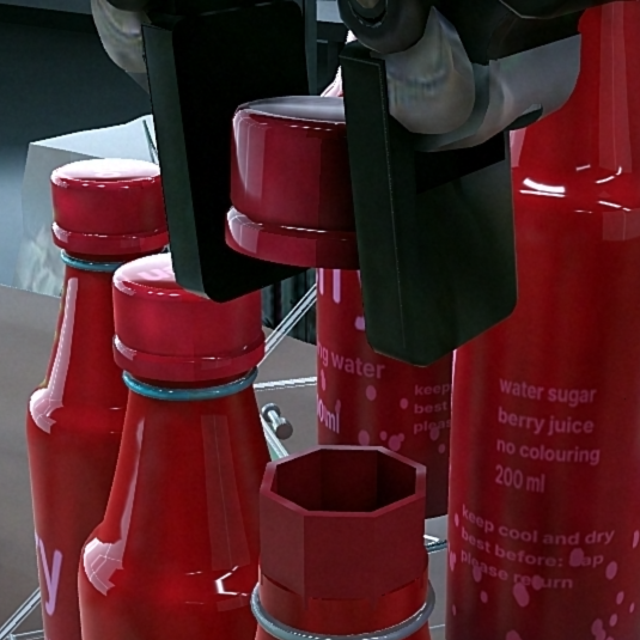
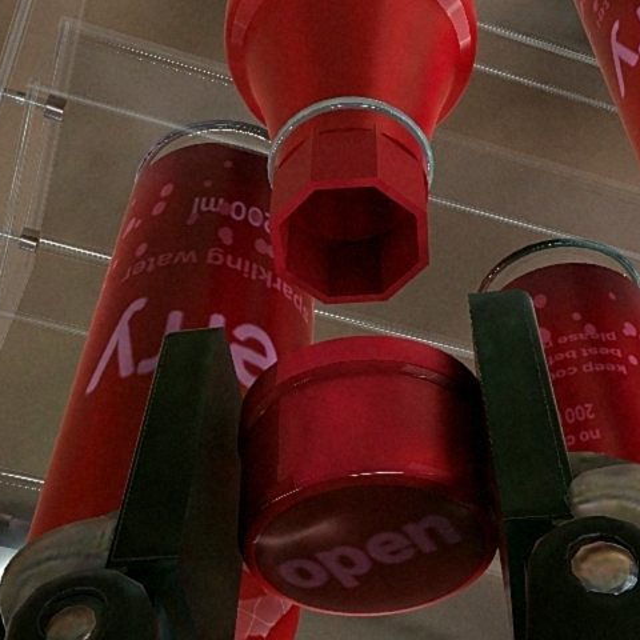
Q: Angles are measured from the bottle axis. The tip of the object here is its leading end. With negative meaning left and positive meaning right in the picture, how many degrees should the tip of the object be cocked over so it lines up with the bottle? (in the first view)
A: 1.9°
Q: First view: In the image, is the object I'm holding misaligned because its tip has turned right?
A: No
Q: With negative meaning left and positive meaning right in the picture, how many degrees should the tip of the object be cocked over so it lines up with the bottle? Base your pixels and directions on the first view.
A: 1.9°
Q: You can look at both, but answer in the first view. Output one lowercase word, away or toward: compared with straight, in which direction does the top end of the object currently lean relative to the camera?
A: away
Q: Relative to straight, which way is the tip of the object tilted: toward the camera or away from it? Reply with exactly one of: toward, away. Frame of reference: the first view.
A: toward
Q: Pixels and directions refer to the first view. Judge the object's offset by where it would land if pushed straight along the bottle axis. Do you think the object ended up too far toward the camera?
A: No
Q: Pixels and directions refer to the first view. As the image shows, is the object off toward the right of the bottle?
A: No
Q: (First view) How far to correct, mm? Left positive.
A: -0.8 mm
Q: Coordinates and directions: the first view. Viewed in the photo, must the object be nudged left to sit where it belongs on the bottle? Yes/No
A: No
